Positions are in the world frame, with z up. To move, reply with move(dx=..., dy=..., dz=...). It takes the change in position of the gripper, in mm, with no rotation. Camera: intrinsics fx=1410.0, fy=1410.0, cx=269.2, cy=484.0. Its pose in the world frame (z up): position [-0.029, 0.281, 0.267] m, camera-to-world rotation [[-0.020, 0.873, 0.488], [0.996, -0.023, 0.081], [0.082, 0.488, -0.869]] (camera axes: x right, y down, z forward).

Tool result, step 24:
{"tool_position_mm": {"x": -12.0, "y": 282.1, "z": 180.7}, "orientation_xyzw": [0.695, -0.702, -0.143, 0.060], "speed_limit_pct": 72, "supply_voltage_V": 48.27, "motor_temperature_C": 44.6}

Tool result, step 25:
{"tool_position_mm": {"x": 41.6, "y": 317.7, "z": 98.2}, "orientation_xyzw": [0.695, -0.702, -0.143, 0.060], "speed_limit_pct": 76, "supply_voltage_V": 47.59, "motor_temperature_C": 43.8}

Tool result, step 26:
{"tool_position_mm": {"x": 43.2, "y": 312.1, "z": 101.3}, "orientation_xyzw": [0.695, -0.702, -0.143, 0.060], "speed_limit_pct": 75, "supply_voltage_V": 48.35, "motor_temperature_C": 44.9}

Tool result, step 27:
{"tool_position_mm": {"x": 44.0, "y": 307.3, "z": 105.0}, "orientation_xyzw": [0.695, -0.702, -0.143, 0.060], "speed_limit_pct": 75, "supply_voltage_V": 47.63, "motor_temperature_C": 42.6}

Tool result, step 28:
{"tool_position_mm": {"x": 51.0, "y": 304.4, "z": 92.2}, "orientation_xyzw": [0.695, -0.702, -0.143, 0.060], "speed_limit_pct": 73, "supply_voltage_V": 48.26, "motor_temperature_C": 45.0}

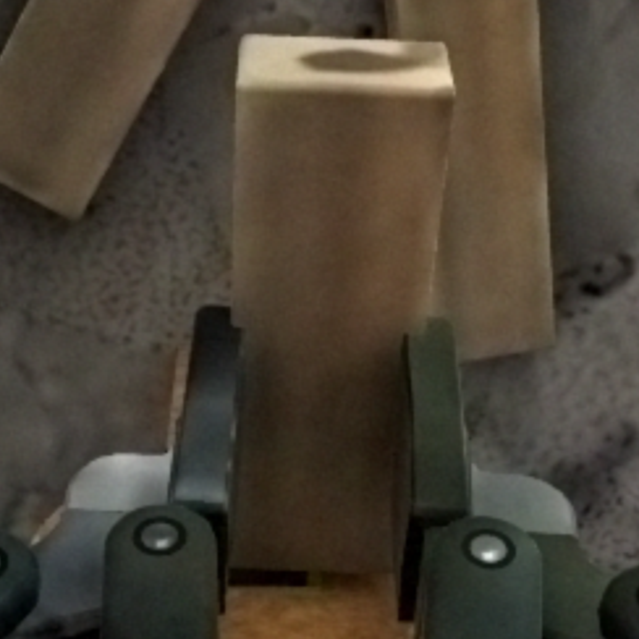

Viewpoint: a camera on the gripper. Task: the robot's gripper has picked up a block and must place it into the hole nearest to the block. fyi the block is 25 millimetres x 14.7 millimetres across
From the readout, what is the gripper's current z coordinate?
92.2
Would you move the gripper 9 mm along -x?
move(dx=-9.0, dy=0.0, dz=0.0)
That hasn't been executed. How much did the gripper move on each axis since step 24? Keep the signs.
{"x": 63.0, "y": 22.3, "z": -88.5}
